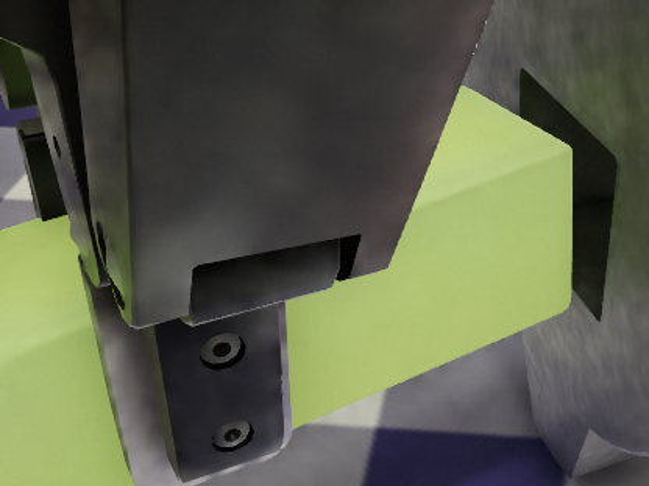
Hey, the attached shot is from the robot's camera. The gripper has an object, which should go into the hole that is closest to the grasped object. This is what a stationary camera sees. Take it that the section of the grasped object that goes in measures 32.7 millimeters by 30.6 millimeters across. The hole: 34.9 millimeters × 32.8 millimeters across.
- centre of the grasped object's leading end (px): (525, 192)
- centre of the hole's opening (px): (560, 193)
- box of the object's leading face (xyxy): [472, 81, 579, 303]
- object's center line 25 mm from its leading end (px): (396, 240)
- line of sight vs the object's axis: 62 deg
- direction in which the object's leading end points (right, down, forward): [0.84, -0.38, 0.39]
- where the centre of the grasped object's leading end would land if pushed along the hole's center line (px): (555, 184)
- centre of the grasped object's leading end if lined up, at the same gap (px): (530, 201)
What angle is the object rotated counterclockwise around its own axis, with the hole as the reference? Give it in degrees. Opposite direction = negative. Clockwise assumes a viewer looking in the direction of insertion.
5
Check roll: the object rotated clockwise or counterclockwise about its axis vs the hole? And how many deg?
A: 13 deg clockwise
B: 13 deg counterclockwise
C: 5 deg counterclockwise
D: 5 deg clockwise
C
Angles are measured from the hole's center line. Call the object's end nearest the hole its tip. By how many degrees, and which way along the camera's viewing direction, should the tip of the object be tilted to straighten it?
7° toward the camera
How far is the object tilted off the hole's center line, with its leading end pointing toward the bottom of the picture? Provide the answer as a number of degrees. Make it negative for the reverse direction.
-6
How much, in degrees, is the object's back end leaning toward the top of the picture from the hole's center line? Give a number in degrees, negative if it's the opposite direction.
-6
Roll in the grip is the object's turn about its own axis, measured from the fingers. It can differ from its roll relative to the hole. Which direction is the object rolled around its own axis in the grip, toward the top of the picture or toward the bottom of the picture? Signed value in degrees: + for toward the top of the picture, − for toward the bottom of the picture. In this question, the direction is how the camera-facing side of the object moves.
6
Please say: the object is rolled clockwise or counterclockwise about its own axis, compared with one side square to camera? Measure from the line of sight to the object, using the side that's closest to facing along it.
clockwise
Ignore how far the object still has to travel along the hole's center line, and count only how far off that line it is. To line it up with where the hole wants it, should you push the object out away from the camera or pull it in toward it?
Pull in
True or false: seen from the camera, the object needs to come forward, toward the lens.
True
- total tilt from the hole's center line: 9 deg
